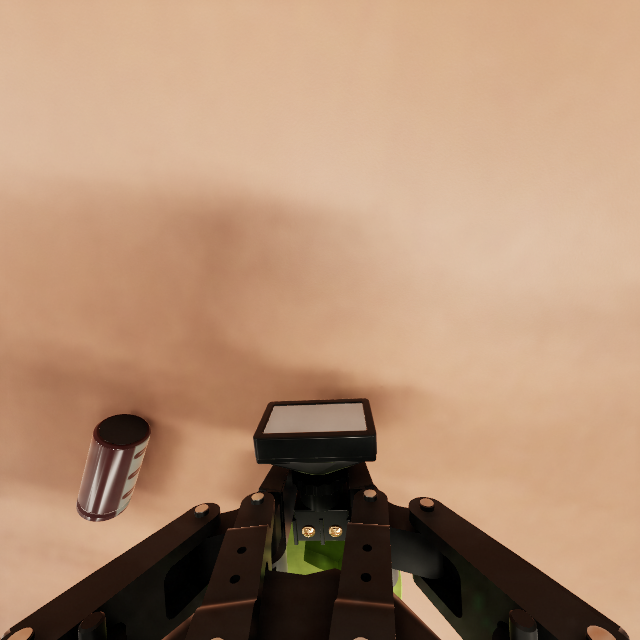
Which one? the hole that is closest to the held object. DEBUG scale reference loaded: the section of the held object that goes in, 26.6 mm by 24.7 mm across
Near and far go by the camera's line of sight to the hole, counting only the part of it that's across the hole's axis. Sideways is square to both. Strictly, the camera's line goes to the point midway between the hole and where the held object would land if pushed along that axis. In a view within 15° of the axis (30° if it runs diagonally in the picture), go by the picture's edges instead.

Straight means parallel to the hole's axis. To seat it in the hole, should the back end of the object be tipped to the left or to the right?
right
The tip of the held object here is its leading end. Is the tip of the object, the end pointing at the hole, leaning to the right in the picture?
Yes
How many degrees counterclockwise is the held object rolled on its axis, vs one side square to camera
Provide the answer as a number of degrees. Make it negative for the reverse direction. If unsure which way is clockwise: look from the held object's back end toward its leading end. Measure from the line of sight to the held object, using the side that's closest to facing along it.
-6
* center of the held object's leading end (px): (324, 523)
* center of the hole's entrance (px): (332, 544)
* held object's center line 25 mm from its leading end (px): (320, 480)
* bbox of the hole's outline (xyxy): [303, 511, 360, 583]
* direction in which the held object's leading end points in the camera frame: [0.06, 0.98, 0.21]
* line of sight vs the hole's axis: 44°
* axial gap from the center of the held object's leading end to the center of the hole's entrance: 9.5 mm
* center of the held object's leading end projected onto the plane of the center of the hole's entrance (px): (316, 537)
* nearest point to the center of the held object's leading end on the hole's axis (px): (340, 531)
